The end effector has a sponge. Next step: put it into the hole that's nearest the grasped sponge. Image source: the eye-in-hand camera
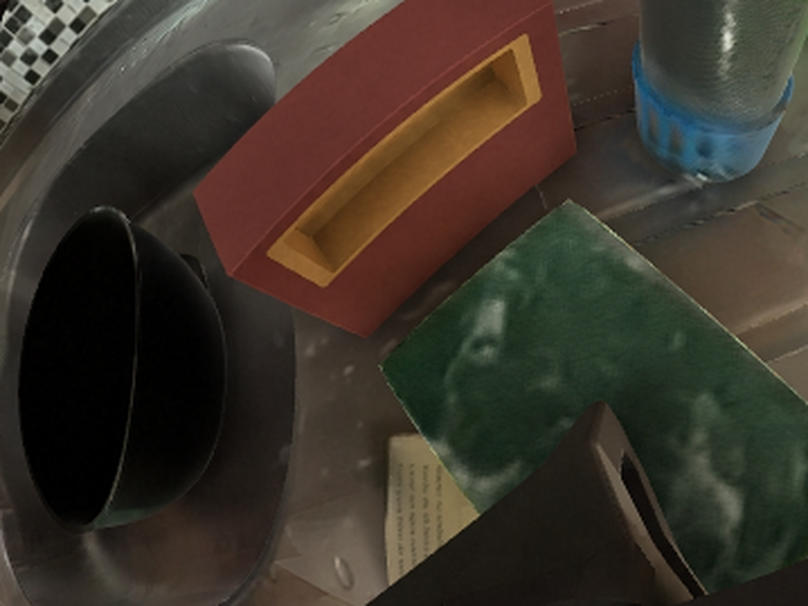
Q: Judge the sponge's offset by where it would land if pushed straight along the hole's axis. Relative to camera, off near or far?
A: Far

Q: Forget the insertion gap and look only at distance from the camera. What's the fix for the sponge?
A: Move it toward the camera.

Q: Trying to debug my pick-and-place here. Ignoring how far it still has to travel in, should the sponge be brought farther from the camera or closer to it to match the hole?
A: Closer

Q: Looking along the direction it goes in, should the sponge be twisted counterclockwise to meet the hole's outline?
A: Yes.

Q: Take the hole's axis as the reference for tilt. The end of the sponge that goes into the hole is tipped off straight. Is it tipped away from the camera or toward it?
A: away
